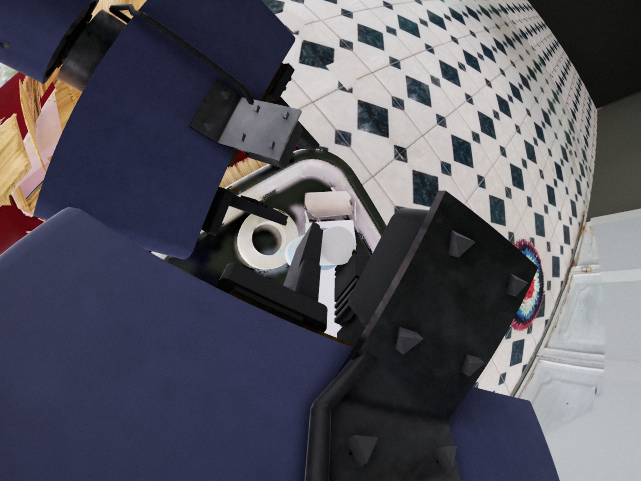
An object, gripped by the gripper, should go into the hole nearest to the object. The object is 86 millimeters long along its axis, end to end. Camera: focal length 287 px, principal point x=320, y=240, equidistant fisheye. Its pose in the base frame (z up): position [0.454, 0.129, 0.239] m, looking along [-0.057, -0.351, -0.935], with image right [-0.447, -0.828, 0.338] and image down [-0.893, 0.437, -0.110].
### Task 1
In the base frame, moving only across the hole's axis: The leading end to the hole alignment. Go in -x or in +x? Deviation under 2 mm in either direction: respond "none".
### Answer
+x
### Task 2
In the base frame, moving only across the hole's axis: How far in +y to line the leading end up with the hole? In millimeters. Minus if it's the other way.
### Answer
9.7
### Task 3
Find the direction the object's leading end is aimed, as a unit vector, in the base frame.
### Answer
[-0.01, -0.07, -1.00]
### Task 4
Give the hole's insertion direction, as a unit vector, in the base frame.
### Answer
[0.00, 0.00, -1.00]
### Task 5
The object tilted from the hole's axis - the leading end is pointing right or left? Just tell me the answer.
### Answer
Right
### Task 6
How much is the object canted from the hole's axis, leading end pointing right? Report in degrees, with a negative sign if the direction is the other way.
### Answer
4
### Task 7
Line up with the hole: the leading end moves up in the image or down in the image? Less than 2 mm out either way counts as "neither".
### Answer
Up
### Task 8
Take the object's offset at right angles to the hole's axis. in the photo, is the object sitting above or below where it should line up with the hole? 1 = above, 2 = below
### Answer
2
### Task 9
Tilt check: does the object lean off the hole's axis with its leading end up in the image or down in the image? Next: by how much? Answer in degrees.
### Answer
Up, 1°
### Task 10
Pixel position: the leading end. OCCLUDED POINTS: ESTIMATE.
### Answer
x=298, y=254
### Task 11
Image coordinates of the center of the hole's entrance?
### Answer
x=269, y=237
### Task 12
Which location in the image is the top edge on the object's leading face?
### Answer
x=298, y=239
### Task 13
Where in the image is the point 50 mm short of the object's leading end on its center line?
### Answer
x=316, y=250
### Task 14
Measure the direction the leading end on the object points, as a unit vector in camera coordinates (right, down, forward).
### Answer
[-0.27, 0.09, 0.96]
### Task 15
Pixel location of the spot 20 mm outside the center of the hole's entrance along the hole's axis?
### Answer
x=273, y=234
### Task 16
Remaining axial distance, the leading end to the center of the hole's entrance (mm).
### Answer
Hard to tell when looking along the axis: about 10 to 33 mm. A look from the side would help.
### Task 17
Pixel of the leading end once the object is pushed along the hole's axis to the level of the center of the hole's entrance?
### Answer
x=291, y=256
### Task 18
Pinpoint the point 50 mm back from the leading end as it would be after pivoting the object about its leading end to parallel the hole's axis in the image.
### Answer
x=322, y=248
